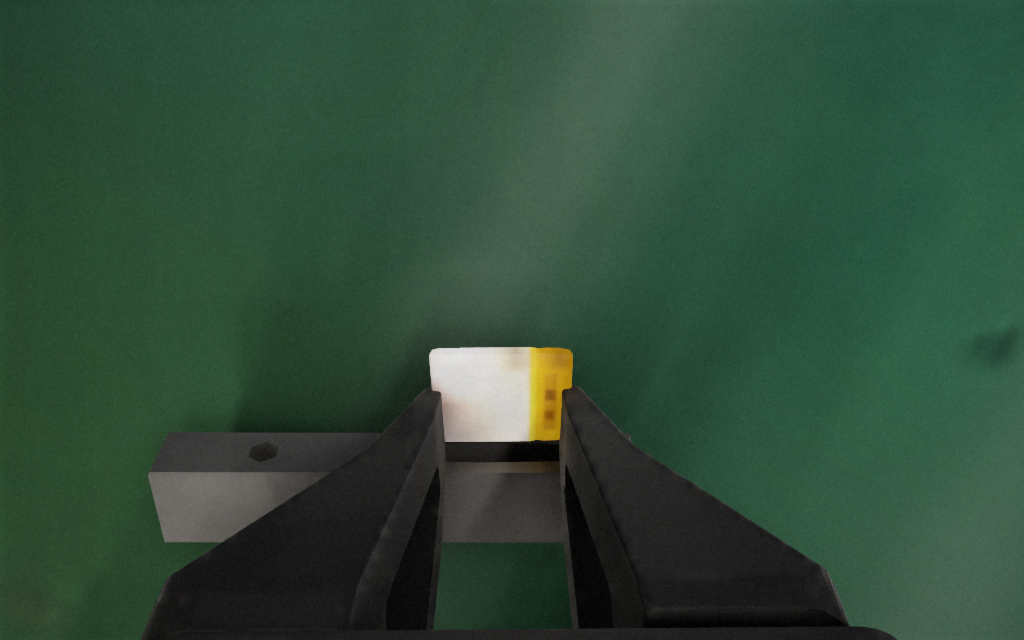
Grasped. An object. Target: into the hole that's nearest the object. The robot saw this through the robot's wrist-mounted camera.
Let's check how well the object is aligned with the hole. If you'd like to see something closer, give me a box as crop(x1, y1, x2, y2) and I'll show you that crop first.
crop(380, 270, 650, 540)
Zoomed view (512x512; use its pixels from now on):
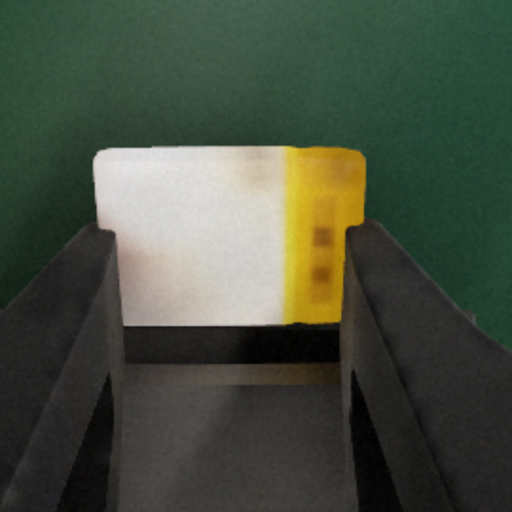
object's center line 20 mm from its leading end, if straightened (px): (233, 143)
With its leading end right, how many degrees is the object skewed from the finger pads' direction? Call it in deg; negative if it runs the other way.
0
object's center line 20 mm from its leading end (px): (229, 168)
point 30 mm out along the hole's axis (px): (229, 77)
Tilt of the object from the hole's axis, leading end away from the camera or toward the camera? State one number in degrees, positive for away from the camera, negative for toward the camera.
10
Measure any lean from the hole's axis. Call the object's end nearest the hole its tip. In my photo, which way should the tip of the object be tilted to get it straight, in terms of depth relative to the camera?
Toward the camera
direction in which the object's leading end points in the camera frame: [0.01, 0.75, 0.67]
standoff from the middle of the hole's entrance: 3.0 mm
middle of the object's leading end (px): (232, 319)
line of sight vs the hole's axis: 51°
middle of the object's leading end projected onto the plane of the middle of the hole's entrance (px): (232, 344)
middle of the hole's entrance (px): (227, 346)
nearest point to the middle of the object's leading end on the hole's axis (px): (227, 321)
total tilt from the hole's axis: 10°
